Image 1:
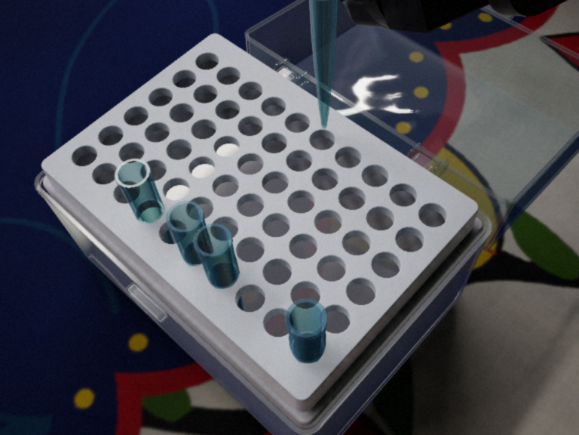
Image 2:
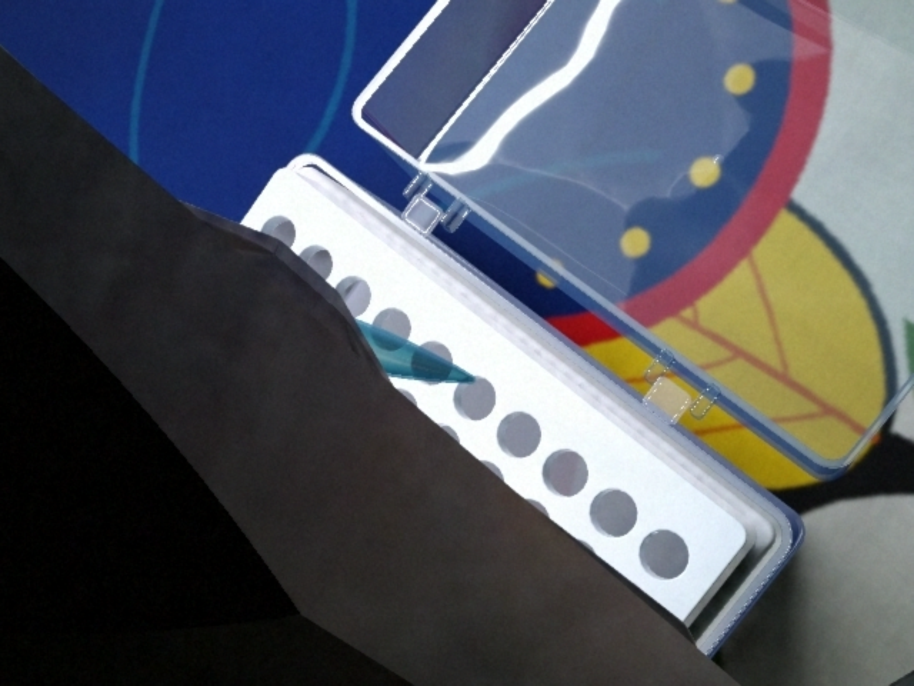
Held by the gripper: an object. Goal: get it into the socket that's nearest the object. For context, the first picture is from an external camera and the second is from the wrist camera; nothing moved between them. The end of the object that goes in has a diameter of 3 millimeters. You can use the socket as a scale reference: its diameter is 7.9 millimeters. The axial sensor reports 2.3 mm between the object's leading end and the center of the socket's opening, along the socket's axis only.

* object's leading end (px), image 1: (324, 127)
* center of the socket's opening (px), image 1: (322, 139)
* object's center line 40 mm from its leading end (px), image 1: (323, 27)
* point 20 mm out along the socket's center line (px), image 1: (321, 95)
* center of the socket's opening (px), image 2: (474, 398)
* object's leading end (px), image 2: (472, 379)
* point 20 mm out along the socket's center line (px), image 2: (429, 386)
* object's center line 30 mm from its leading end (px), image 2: (399, 358)
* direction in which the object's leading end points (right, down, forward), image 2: [0.37, 0.13, 0.92]
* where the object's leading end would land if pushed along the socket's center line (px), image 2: (476, 381)
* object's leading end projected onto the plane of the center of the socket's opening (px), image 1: (324, 131)

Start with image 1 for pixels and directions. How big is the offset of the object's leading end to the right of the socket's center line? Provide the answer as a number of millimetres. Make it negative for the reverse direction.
0.6

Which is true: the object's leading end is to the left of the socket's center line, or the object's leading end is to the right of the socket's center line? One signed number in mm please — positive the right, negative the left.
0.6

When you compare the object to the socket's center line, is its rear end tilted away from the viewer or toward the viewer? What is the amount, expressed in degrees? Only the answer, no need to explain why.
toward, 0.3°

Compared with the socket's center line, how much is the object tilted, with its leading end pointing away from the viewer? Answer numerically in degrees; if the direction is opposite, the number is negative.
0.3
